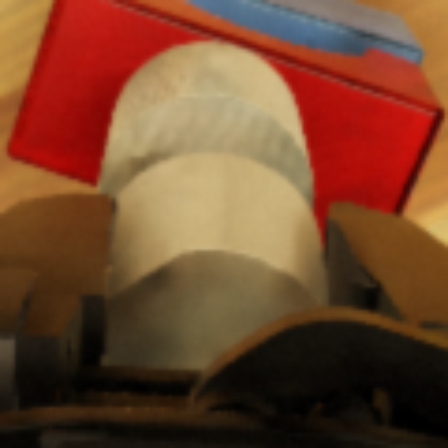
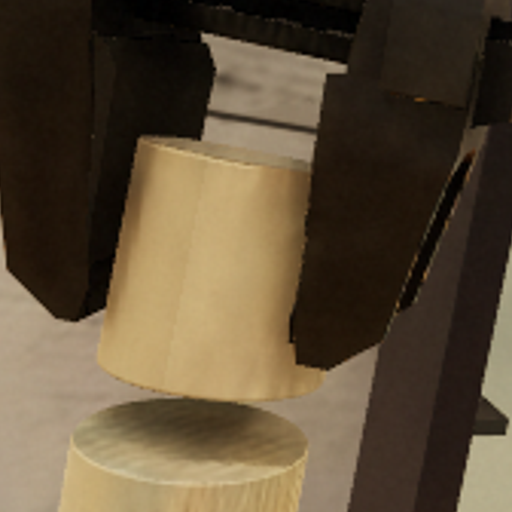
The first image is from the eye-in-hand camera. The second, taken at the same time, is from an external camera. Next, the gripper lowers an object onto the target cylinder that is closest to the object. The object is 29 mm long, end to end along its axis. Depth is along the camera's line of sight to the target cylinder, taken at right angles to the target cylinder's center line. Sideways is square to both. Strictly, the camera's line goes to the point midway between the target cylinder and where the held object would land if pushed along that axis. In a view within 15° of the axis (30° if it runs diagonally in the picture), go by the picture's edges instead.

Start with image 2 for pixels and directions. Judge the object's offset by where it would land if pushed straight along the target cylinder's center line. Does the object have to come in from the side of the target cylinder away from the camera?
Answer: Yes
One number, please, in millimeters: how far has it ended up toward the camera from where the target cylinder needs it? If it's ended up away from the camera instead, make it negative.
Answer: -4.9 mm
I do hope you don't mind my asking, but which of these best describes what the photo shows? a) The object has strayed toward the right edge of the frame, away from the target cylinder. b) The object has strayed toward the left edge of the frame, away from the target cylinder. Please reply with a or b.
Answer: a
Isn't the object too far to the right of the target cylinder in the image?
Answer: Yes
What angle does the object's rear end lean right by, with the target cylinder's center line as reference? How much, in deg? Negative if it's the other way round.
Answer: 1
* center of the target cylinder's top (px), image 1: (205, 199)
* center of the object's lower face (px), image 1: (209, 255)
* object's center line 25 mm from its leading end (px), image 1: (209, 349)
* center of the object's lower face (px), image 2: (215, 369)
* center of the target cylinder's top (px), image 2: (197, 434)
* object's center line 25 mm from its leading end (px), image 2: (251, 189)
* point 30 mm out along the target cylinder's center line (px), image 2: (235, 212)
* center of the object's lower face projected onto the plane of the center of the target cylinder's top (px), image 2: (206, 420)
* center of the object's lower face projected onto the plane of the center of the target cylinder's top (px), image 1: (209, 235)
